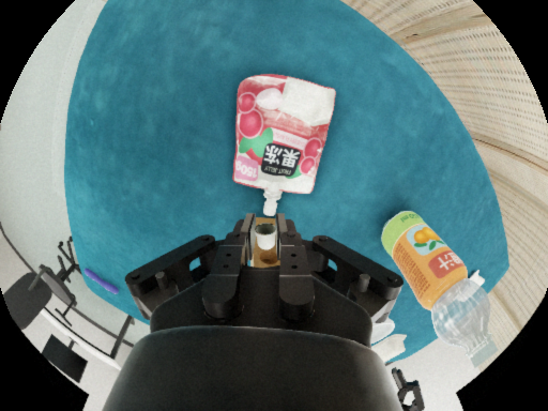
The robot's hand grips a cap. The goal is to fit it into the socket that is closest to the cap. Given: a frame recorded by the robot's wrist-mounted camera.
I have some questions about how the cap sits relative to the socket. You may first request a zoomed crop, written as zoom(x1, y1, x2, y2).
zoom(220, 190, 330, 300)
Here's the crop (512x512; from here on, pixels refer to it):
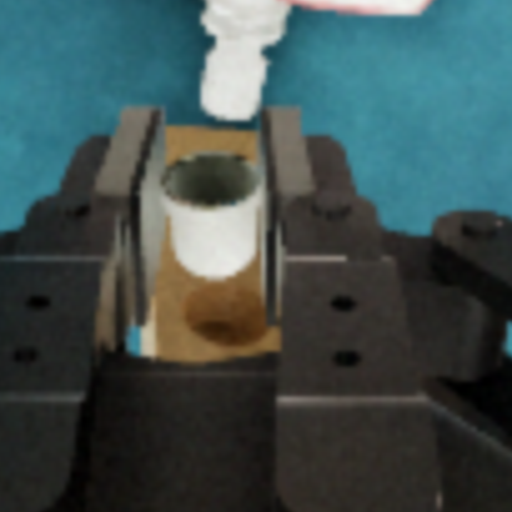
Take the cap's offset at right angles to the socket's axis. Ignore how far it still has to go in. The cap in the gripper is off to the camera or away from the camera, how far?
Away from the camera, 3.5 mm.
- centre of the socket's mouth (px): (227, 313)
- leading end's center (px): (215, 255)
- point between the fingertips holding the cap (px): (210, 175)
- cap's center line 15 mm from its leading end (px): (211, 187)
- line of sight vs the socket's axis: 48°
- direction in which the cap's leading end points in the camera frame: [0.02, 0.87, 0.49]
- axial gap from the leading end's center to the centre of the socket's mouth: 10.2 mm
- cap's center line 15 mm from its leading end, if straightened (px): (226, 186)
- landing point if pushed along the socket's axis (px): (208, 297)
